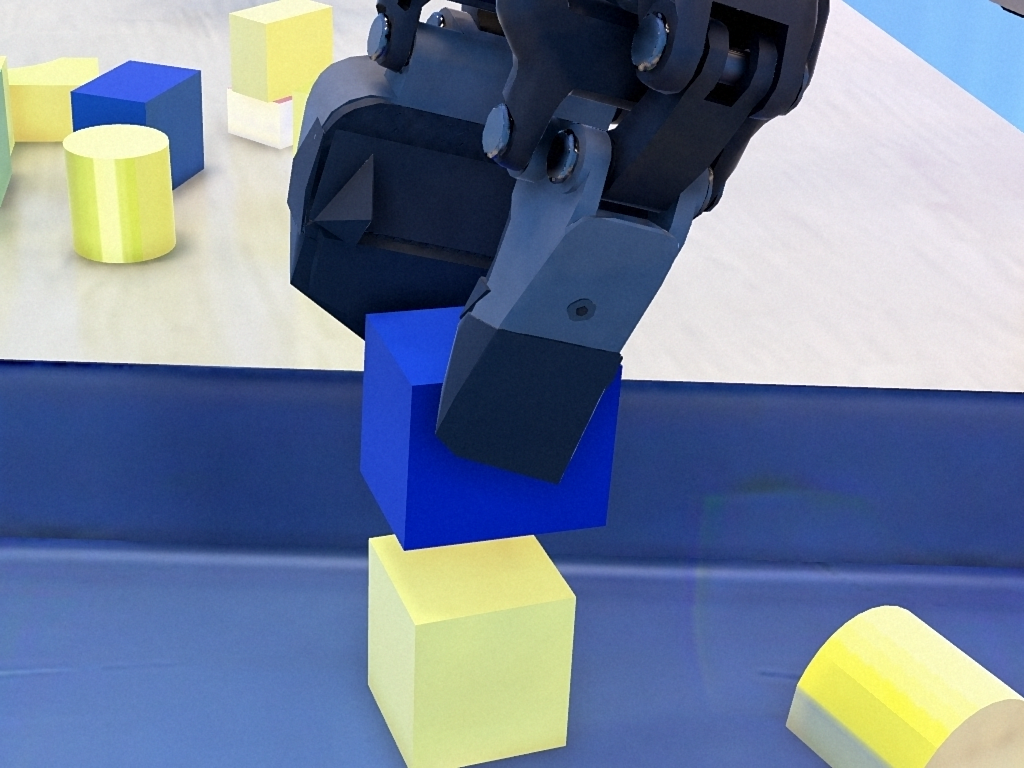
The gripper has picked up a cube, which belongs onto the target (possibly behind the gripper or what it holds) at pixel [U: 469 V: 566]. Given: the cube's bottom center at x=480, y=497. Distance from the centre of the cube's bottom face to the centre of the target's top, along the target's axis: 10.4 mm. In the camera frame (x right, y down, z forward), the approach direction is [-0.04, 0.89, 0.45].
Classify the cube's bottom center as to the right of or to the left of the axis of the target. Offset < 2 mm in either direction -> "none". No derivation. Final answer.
none
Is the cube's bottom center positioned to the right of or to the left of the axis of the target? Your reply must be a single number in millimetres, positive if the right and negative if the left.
+1
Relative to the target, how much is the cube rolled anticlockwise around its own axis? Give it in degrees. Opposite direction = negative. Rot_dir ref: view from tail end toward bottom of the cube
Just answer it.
-0.8
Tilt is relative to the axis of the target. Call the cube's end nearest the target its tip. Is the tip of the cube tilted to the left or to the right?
The tip is tilted to the left.
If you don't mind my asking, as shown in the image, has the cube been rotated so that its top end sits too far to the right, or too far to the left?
Its top end sits 1.6° too far to the right.
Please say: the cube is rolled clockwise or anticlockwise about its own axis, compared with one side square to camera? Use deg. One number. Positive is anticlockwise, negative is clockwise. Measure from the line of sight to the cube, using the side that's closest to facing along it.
+20.6
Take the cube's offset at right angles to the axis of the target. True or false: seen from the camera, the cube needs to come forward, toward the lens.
True
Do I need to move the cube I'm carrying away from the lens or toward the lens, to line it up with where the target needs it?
I need to move it toward the lens.
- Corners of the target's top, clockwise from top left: x=367, y=538, x=519, y=514, x=577, y=596, x=414, y=624
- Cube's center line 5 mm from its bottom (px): x=482, y=472
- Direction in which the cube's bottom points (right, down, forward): [-0.07, 0.89, 0.44]
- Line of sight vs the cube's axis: 60.0 degrees
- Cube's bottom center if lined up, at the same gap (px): x=471, y=514
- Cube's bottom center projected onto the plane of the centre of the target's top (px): x=478, y=549
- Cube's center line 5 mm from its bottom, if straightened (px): x=481, y=472
